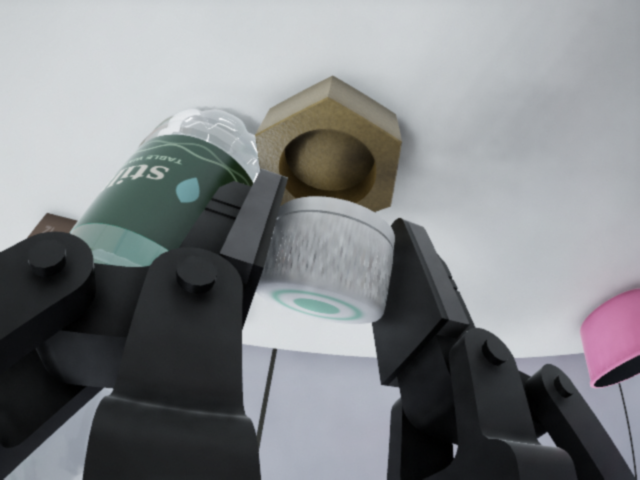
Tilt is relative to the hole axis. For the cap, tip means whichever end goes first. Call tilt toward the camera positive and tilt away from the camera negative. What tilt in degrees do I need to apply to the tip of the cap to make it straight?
-17.0°

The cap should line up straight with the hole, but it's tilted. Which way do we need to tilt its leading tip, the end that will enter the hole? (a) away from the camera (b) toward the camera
a

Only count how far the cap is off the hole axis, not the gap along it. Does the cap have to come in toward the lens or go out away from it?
out

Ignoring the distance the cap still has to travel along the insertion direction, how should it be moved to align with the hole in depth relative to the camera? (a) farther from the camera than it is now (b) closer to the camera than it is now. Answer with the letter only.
a

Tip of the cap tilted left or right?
Right

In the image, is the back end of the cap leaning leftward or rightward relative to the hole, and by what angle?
Leftward, 5.9°

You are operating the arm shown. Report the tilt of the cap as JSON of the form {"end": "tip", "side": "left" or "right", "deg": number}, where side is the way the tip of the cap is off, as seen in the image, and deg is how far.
{"end": "tip", "side": "right", "deg": 5.9}

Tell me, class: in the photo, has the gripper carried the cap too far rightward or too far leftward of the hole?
It has carried it too far rightward.

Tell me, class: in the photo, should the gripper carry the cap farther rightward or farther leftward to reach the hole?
It should carry it farther leftward.
